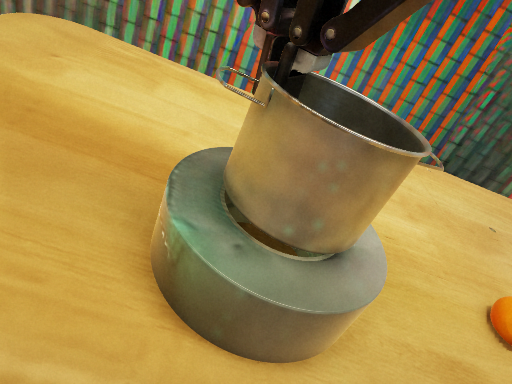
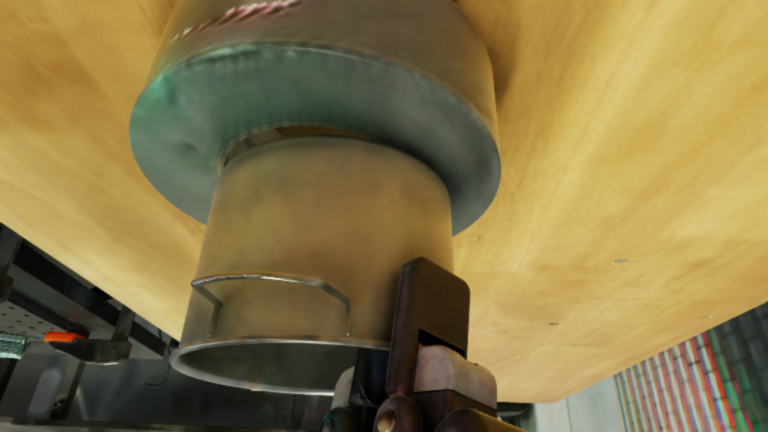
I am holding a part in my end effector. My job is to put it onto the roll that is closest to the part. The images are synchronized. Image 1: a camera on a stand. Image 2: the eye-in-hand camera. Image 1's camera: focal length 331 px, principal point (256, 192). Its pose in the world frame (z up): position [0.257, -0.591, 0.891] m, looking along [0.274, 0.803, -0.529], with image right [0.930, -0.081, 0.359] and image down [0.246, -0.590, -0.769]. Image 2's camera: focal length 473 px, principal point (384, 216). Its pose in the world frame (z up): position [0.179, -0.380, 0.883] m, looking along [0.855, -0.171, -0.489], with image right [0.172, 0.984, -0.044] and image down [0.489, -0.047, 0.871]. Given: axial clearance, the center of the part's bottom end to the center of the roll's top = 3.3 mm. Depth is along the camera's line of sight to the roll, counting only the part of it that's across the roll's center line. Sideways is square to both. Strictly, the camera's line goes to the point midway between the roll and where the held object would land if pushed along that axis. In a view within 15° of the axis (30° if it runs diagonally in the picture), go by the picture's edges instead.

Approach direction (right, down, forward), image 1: [-0.36, 0.77, 0.53]
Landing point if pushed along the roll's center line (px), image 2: (336, 192)
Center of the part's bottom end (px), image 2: (335, 199)
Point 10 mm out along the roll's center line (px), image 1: (289, 197)
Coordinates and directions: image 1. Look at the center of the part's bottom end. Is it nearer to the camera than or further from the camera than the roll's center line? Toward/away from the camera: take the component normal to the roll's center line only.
Further
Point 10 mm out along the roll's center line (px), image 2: (317, 209)
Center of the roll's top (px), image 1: (282, 210)
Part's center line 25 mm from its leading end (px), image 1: (308, 169)
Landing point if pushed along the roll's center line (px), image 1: (288, 206)
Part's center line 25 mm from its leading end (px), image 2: (331, 256)
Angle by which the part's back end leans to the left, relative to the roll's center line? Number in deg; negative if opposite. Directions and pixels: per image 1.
-1
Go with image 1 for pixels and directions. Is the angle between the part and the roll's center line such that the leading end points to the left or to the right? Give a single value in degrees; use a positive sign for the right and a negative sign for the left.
-1
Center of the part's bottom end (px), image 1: (290, 202)
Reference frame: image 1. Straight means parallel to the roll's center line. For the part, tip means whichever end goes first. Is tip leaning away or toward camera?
toward
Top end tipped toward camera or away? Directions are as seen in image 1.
away
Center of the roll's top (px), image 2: (320, 187)
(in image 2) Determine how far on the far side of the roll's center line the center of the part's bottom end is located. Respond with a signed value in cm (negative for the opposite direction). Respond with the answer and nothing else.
0.24
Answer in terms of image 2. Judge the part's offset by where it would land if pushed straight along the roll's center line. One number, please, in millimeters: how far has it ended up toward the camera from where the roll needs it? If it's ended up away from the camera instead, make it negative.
-2.4 mm
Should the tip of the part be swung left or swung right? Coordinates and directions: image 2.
It should be swung right.
